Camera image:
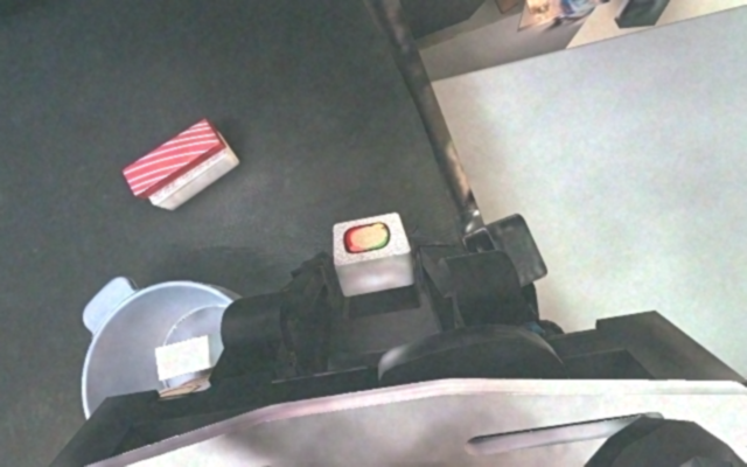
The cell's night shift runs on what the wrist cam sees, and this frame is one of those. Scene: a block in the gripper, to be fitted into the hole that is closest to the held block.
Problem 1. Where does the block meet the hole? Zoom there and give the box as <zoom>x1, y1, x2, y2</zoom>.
<zoom>290, 180, 450, 340</zoom>
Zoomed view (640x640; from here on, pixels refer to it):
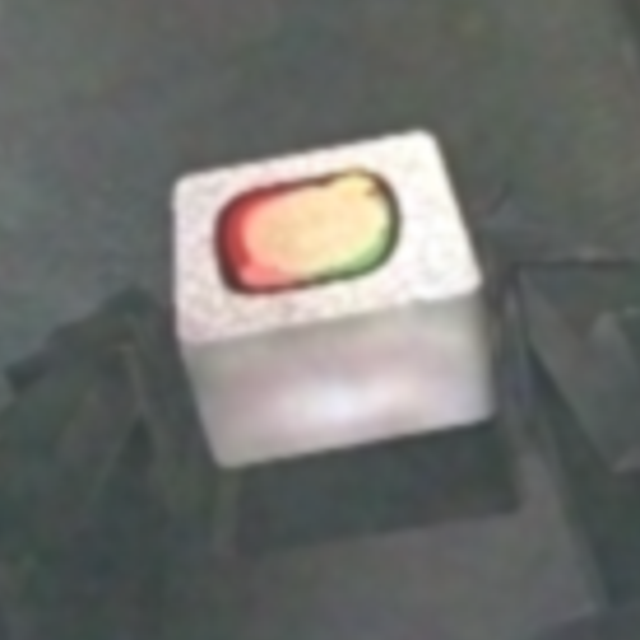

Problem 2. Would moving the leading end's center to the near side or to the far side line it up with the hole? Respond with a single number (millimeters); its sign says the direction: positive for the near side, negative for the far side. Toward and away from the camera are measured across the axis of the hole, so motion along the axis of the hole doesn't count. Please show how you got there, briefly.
Leading end at [341, 351], hole at [362, 450]
Gap along the axis ≈ 15.6 mm
Pushed straight in, it lands at [359, 447]
Its miss has a component of 3.0 px to the far side
Scale that way ≈ 3.64 px/mm
Offset = 3.0 / 3.64 = 0.8 mm
Final answer: 0.8

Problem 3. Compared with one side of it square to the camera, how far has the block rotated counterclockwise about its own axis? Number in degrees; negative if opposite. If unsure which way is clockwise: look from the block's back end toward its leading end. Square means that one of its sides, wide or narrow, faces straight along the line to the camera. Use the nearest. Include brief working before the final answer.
Across its leading end, its midline runs from [208, 376] to [473, 326]
Square to the camera, that would run from [208, 379] to [473, 323]
So it's rolled about 2° clockwise
Final answer: -2

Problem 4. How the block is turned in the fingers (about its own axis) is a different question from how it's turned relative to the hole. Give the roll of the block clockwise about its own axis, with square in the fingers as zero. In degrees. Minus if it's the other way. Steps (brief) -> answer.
Across its leading end, its midline runs from [208, 376] to [473, 326]
Square in the fingers, that would run from [208, 372] to [475, 330]
So it's rolled about 3° counterclockwise
Final answer: -3

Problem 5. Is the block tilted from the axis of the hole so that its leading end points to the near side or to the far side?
Far side

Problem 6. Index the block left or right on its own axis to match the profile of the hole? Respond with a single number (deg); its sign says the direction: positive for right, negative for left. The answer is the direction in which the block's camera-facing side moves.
-2
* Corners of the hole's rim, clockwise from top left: [226, 402], [488, 358], [532, 509], [208, 561]
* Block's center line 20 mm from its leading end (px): [317, 236]
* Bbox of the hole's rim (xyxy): [208, 358, 532, 561]
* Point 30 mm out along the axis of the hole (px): [326, 258]
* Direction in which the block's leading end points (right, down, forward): [0.16, 0.81, 0.57]
